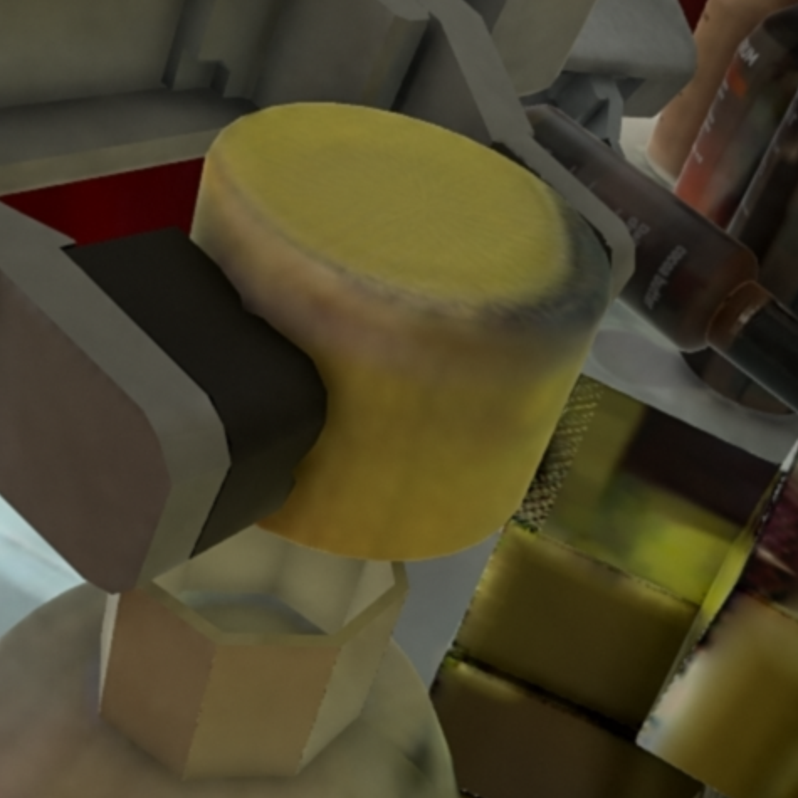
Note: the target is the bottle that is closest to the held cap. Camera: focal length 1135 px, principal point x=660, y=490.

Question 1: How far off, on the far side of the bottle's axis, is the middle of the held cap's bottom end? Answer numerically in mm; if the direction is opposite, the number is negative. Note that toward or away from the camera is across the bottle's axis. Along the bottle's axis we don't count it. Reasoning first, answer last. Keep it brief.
Leading end at x=353, y=434, bottle at x=270, y=540
Gap along the axis ≈ 14.6 mm
Pushed straight on, it lands at x=319, y=542
Its miss has a component of 10.6 px further from the camera
Scale that way ≈ 7.05 px/mm
Offset = 10.6 / 7.05 = 1.5 mm
=> 1.5
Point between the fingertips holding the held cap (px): x=447, y=406
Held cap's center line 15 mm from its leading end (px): x=395, y=305
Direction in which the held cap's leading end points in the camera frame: [-0.40, 0.71, 0.58]
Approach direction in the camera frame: [-0.39, 0.72, 0.58]
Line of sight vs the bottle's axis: 45 degrees
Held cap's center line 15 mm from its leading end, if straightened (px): x=394, y=304
